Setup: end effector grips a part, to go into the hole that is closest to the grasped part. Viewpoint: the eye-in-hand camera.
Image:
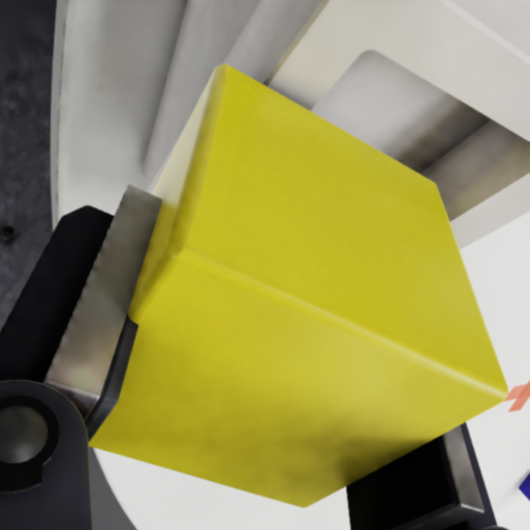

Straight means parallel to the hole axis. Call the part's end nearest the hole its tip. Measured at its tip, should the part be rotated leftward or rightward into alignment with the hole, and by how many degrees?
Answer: Rightward, 2°
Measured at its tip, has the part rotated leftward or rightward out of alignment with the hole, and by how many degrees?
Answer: Leftward, 2°
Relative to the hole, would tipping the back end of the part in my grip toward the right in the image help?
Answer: No
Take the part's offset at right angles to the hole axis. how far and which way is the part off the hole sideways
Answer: 24 mm left
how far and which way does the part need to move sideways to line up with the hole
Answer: 24 mm right
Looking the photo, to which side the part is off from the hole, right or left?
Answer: Left
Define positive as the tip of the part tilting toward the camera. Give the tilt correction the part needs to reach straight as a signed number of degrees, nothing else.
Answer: 15
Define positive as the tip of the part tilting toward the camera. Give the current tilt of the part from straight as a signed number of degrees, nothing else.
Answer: -15
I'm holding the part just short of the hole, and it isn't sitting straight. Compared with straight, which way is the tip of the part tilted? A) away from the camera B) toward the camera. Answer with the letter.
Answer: A
